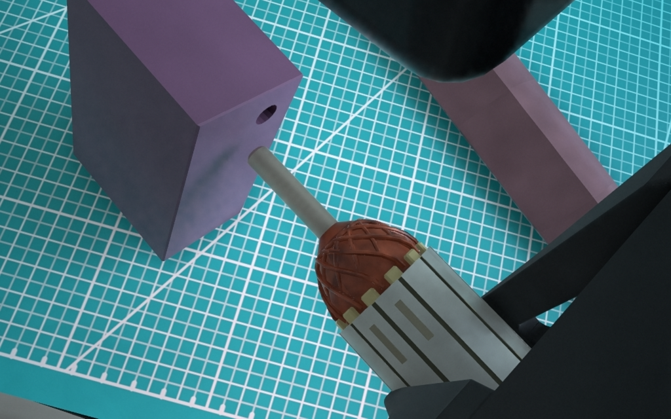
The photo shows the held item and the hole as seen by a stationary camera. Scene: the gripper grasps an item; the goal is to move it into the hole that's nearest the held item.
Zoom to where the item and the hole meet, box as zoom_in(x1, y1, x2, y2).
zoom_in(150, 70, 330, 250)
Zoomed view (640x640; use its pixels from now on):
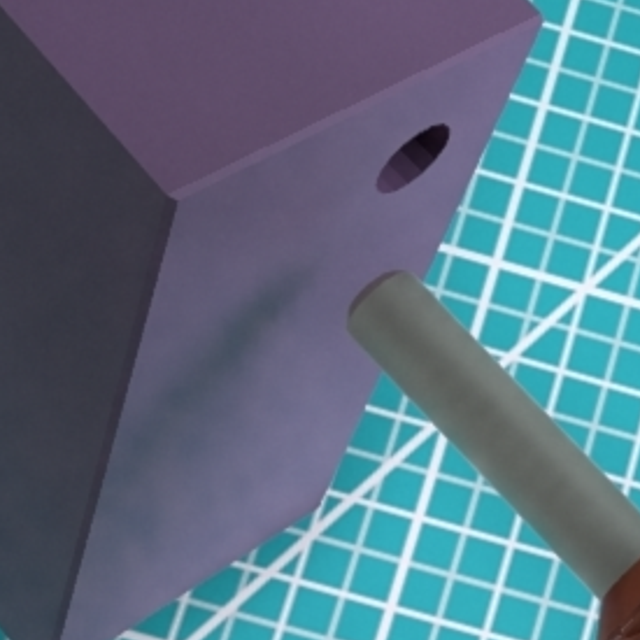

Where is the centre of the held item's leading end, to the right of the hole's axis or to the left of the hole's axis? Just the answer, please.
left

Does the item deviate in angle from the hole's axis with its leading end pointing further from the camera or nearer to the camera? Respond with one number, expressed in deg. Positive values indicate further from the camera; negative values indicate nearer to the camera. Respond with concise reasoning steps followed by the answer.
If it were straight, the item would be seen about 72° from end-on
It's seen about 71° from end-on
Its tail end leans 72 - 71 = 1° nearer to the camera, so its leading end points further from the camera
Answer: +1
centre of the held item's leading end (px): (372, 295)
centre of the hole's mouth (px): (413, 159)
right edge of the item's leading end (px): (404, 264)
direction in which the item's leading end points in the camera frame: [-0.68, -0.71, 0.15]

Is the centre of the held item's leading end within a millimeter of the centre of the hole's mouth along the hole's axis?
no
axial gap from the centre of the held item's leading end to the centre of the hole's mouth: 5.8 mm
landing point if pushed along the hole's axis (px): (322, 239)
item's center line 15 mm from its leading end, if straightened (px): (504, 442)
